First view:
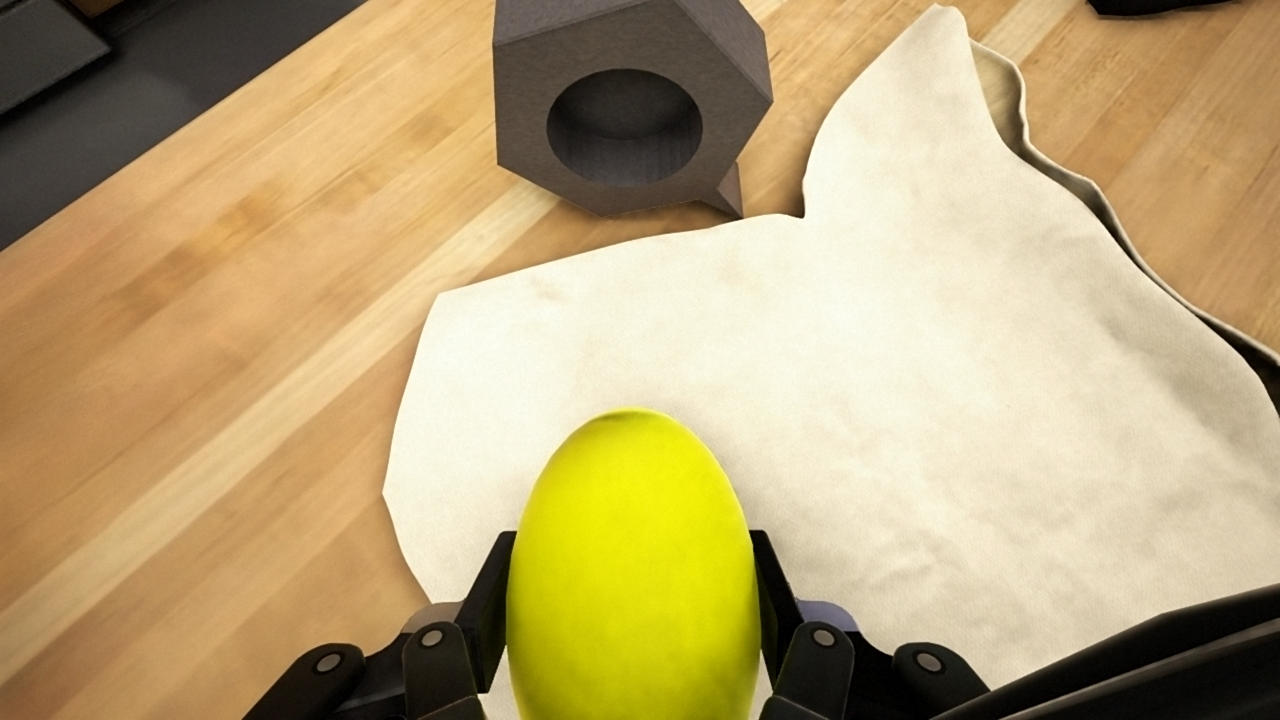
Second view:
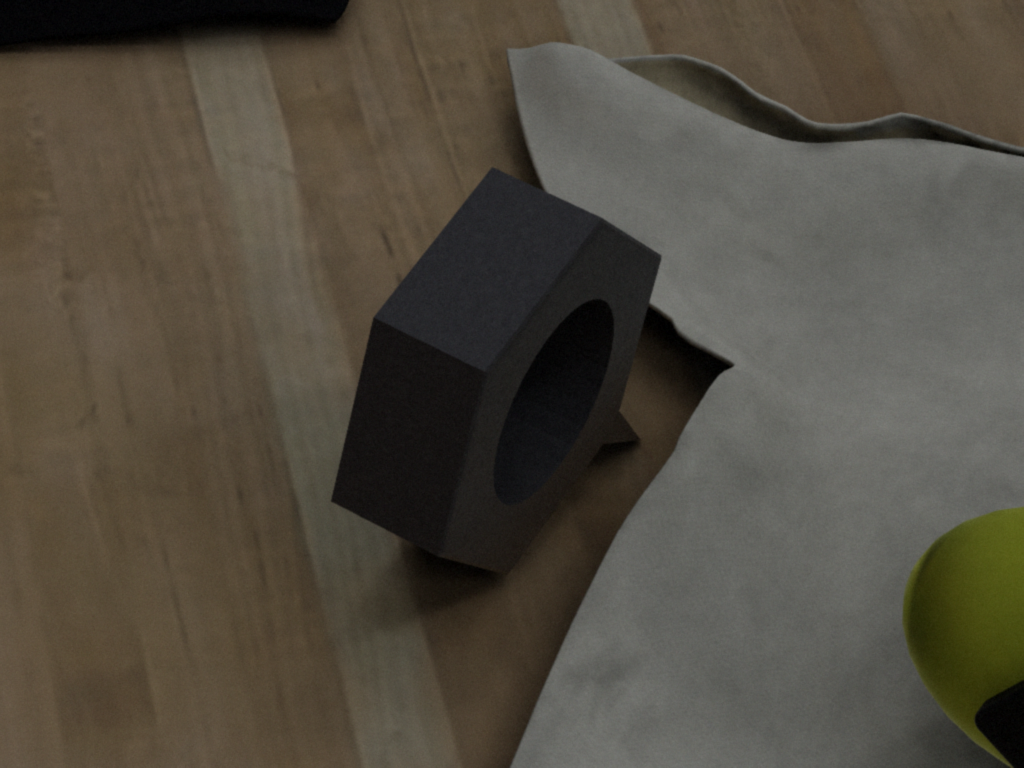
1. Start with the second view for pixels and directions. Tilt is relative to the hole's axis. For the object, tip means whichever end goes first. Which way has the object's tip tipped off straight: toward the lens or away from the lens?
Away from the lens, by 3°.
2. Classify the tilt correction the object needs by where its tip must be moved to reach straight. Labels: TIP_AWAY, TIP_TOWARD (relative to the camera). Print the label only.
TIP_TOWARD
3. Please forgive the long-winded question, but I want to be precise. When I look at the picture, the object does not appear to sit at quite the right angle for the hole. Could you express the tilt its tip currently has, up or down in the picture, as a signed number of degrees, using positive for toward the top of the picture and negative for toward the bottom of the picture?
-3°
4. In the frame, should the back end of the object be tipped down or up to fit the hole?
down
